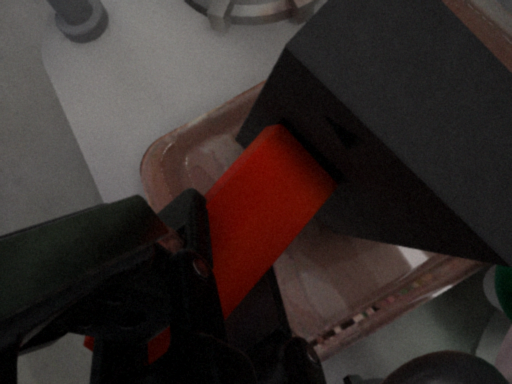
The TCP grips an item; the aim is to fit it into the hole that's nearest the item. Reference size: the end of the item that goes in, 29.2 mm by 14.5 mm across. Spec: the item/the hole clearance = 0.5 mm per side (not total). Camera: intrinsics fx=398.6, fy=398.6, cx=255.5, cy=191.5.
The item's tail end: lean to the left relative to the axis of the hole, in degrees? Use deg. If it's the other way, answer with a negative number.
-0.9

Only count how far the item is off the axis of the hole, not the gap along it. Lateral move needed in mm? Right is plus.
1.6 mm

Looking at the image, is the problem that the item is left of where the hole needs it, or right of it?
It's left of it.

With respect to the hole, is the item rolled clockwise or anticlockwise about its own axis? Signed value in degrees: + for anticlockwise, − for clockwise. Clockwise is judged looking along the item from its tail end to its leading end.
-12.4

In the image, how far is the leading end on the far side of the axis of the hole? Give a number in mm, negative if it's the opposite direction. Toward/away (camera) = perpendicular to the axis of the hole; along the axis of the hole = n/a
0.0

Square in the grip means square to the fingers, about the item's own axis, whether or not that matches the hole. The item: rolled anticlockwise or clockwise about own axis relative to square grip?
Anticlockwise

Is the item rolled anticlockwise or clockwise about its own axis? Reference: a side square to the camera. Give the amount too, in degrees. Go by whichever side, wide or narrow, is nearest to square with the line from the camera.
18.8 deg clockwise

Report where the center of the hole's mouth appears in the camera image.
[310, 152]

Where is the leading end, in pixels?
[302, 154]

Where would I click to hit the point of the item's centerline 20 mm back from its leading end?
[263, 198]

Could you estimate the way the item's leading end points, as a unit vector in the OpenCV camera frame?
[0.65, -0.74, 0.13]

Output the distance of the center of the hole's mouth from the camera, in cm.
13.6 cm

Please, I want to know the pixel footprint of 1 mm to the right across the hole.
3.0

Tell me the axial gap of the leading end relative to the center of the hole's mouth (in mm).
2.3

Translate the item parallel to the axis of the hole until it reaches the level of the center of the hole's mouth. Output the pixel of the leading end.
[307, 149]

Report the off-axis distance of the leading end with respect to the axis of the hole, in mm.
1.6
